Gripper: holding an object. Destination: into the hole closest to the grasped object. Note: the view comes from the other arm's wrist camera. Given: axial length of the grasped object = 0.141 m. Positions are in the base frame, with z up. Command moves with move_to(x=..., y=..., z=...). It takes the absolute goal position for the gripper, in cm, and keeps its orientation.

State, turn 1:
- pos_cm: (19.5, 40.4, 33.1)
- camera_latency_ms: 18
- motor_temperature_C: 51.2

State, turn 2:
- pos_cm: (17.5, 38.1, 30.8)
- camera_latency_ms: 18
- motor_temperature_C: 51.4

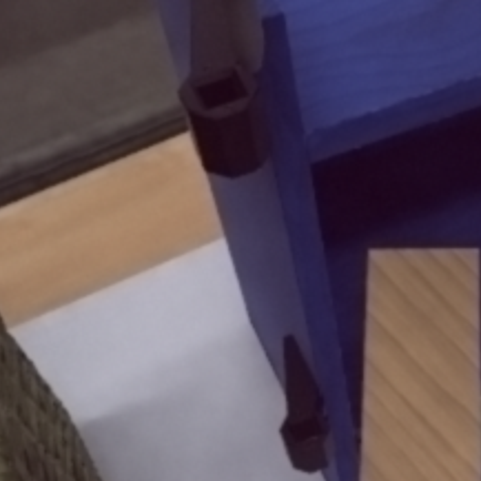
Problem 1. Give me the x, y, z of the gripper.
(17.5, 38.1, 30.8)
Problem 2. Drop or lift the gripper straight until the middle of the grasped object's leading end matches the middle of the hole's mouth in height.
move_to(x=17.5, y=38.1, z=30.6)
